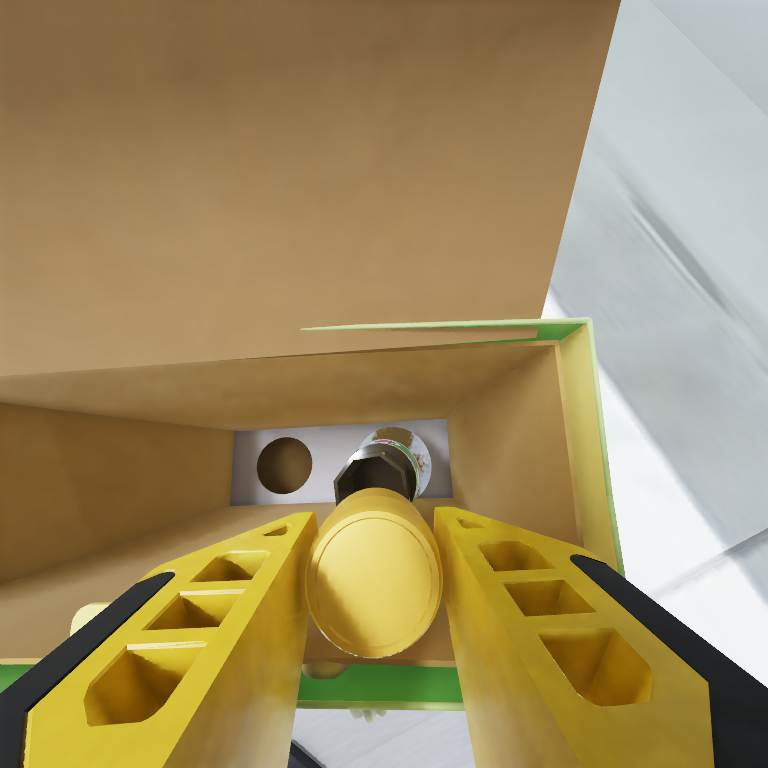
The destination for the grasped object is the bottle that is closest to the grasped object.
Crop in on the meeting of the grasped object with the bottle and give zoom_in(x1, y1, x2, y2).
zoom_in(270, 390, 570, 690)
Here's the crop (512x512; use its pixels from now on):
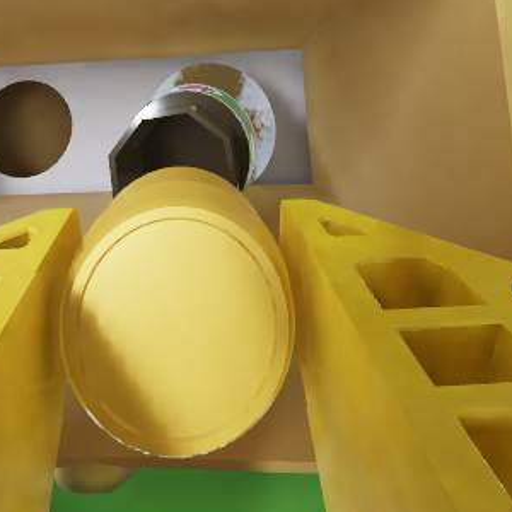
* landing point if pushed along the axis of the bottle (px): [183, 248]
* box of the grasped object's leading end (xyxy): [93, 166, 267, 355]
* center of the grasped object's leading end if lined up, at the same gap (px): [168, 177]
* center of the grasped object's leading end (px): [180, 257]
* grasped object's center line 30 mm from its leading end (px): [177, 314]

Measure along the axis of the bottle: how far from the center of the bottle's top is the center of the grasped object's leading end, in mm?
Can't tell exactly from nearly end-on: probably 0 to 9 mm. A side view would help.
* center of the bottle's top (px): [172, 172]

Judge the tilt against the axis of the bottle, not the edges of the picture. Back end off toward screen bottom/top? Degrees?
Toward screen top, 2°

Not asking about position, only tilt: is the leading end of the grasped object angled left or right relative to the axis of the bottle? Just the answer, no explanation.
left

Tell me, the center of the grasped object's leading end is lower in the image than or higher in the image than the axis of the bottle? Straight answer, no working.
lower

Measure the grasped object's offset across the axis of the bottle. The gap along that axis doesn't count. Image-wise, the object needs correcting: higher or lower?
Higher
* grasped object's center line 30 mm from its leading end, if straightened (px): [156, 321]
